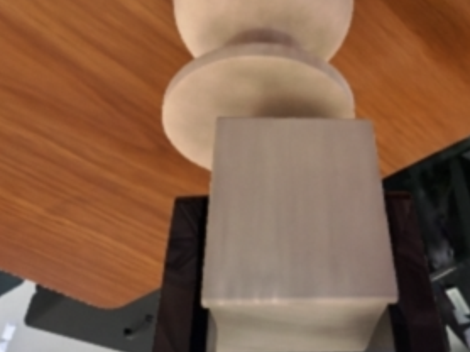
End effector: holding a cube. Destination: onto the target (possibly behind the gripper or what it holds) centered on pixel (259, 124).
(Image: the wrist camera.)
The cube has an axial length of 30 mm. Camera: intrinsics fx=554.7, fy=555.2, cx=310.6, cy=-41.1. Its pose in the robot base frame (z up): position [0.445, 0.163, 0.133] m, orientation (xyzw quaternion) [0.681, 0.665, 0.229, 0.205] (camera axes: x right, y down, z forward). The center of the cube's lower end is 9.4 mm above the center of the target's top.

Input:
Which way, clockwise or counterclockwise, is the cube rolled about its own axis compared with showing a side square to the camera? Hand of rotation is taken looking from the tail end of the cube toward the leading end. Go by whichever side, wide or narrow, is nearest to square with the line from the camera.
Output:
clockwise
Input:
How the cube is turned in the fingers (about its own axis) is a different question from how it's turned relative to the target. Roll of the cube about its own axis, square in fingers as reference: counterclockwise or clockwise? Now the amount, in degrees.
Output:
3.0° clockwise
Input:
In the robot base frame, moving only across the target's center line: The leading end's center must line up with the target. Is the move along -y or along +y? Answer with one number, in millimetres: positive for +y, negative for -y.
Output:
-6
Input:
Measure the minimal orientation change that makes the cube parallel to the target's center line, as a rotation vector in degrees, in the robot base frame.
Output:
[0, -7, 0]
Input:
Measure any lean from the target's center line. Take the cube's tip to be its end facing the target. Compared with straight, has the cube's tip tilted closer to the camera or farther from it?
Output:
Closer to the camera.
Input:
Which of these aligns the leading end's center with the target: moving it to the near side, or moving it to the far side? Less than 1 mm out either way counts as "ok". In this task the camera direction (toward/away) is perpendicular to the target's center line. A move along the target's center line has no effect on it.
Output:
far side
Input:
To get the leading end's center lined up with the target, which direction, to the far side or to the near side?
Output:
far side
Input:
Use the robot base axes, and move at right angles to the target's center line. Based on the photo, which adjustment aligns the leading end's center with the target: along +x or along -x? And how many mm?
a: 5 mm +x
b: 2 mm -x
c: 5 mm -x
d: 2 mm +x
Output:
d
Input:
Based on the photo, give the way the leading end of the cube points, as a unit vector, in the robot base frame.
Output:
[-0.12, 0.00, -0.99]
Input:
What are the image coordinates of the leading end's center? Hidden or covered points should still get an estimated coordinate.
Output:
(288, 155)
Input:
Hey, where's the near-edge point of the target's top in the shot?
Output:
(258, 55)
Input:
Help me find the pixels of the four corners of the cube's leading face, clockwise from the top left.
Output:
(215, 113), (373, 117), (348, 189), (215, 187)
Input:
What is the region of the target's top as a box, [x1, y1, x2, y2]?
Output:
[161, 56, 354, 179]
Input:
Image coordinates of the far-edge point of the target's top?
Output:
(259, 180)
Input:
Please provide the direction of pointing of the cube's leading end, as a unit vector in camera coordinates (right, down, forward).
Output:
[-0.04, -0.68, 0.73]
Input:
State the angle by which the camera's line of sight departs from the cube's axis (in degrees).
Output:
62.1
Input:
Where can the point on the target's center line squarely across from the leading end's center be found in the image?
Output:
(257, 163)
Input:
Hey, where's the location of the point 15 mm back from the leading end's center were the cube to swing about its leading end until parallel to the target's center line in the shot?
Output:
(288, 230)
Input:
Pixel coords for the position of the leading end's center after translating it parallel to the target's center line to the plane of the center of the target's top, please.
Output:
(288, 116)
